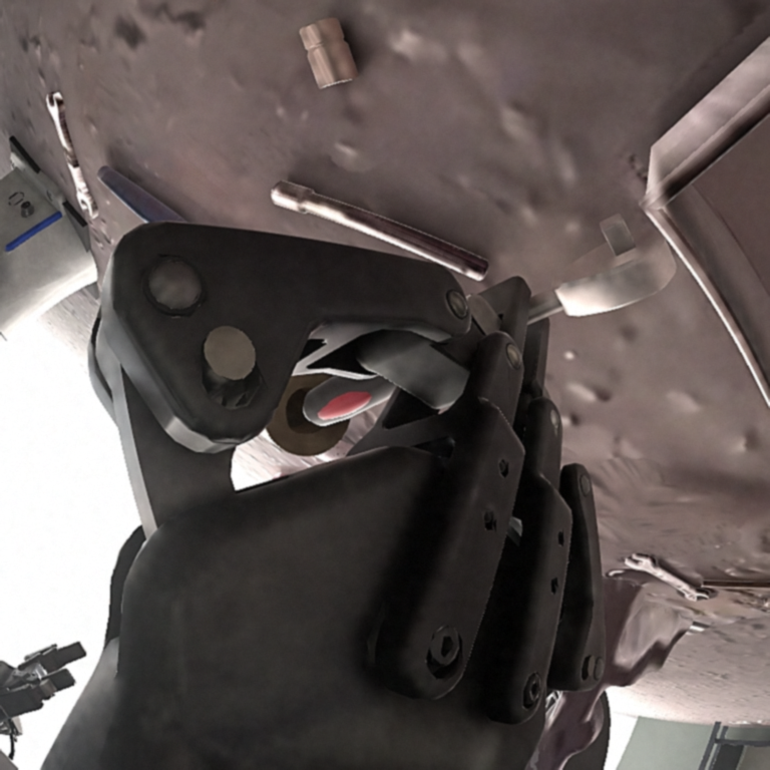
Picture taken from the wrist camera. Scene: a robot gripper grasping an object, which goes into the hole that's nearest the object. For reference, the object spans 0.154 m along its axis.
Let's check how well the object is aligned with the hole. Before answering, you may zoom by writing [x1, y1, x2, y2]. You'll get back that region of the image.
[260, 340, 390, 470]
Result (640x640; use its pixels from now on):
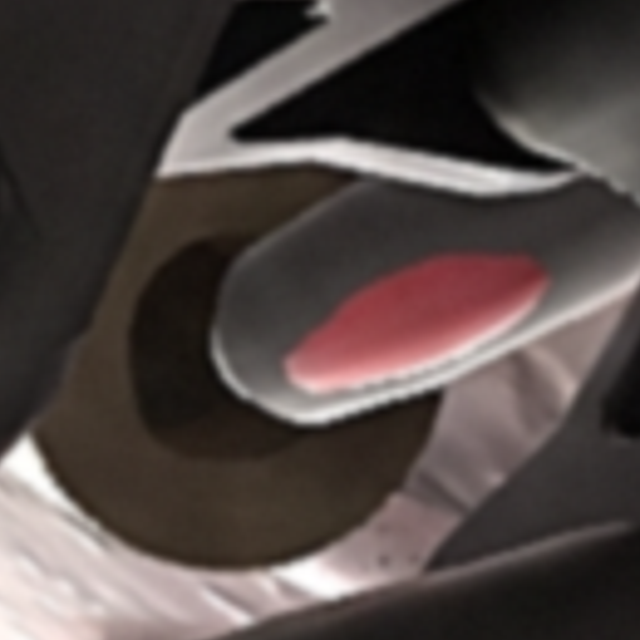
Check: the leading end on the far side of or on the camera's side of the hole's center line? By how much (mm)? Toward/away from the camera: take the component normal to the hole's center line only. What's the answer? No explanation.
0.1 mm to the far side
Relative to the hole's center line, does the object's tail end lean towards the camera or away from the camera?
away
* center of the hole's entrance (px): (239, 347)
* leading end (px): (254, 349)
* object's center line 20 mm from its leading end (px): (381, 290)
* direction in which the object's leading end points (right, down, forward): [-0.68, 0.30, 0.66]
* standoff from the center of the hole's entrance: 5.0 mm
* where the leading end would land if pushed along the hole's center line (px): (240, 347)
